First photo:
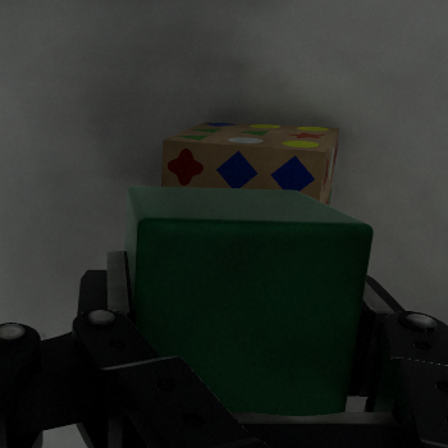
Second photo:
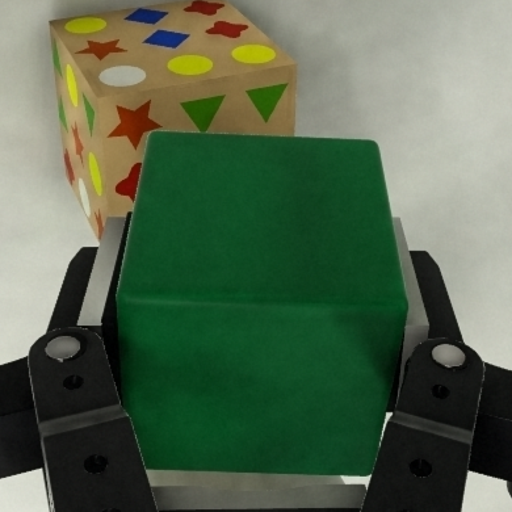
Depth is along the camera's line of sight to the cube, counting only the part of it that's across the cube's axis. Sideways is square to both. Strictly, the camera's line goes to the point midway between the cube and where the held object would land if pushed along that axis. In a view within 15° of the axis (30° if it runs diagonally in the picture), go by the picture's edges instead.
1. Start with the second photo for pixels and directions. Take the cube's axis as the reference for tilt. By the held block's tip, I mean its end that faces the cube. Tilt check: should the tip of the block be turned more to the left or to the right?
left
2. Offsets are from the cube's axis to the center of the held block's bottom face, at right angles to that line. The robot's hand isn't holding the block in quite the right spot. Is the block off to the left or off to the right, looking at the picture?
It's off to the right.
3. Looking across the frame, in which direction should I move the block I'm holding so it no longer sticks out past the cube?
To the left.
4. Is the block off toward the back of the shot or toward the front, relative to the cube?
Toward the front
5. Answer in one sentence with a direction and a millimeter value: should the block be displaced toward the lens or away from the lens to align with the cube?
It should be displaced 4 mm away from the lens.
